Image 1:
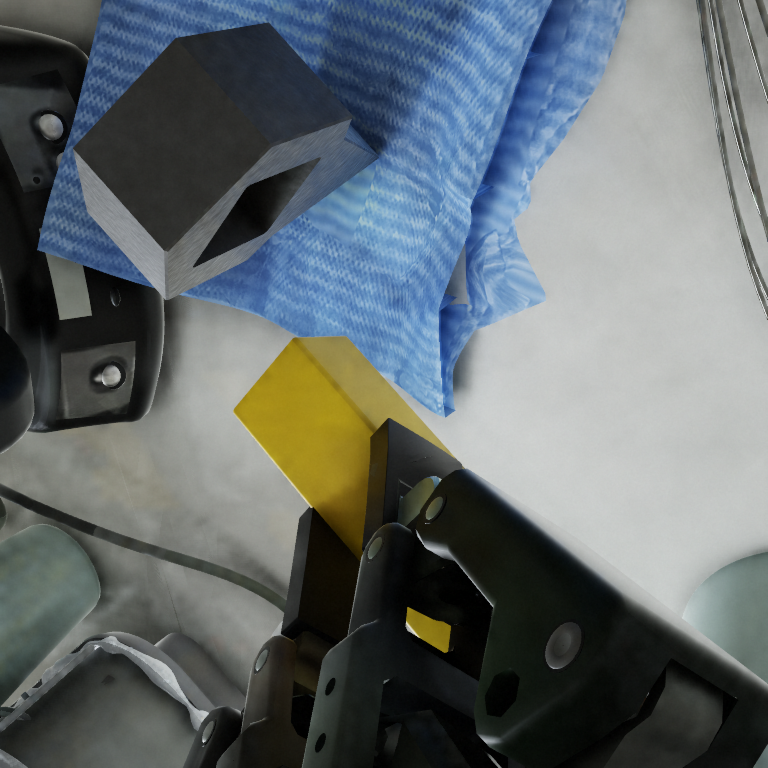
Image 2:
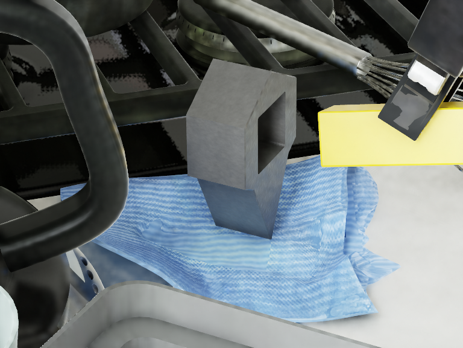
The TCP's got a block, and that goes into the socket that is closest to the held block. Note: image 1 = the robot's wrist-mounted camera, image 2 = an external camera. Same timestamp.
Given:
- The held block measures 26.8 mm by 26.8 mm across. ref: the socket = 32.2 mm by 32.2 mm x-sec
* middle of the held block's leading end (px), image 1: (289, 371)
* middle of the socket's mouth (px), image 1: (257, 211)
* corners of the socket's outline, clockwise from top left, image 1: (247, 185), (323, 155), (266, 232), (191, 268)
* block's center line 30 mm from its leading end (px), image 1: (363, 457)
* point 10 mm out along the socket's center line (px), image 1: (283, 240)
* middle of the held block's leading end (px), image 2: (326, 135)
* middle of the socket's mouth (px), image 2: (271, 132)
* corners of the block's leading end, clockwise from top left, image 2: (316, 111), (333, 104), (336, 159), (320, 167)
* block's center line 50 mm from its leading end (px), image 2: (427, 133)
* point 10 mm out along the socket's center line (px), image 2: (289, 136)
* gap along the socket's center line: 36.9 mm
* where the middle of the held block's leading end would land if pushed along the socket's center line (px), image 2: (258, 120)
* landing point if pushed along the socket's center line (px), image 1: (195, 265)
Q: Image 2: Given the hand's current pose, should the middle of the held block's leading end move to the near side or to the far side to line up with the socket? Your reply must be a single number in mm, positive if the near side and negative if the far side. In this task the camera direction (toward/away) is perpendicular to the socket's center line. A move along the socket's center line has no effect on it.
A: -20.9
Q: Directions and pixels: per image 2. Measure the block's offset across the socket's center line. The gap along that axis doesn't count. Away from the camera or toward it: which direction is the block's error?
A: Toward the camera.
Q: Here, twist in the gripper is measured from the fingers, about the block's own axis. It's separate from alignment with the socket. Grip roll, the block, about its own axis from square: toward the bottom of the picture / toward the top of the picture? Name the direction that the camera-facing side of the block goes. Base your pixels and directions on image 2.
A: up
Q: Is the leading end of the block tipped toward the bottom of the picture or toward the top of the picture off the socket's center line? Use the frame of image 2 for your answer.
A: down
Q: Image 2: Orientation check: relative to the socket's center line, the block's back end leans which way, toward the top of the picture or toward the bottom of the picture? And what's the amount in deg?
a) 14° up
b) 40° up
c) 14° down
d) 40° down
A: a
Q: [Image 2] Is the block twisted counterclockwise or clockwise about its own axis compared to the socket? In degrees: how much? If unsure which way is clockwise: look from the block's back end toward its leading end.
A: clockwise, 19°
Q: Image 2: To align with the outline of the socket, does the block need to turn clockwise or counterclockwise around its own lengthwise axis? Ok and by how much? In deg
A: counterclockwise, 19°
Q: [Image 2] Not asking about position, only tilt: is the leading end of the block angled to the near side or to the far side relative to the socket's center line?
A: near side
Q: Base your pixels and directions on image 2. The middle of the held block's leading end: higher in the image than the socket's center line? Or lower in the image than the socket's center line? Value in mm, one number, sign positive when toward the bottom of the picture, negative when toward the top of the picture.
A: -4.6
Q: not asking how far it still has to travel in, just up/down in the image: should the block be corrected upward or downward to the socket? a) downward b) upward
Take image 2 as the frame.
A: a
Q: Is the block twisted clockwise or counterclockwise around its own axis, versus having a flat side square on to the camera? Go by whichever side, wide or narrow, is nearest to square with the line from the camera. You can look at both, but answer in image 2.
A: counterclockwise
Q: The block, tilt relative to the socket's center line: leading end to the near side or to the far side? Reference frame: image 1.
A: far side
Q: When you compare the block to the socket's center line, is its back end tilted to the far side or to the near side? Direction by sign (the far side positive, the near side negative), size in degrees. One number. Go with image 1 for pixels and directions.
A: -14
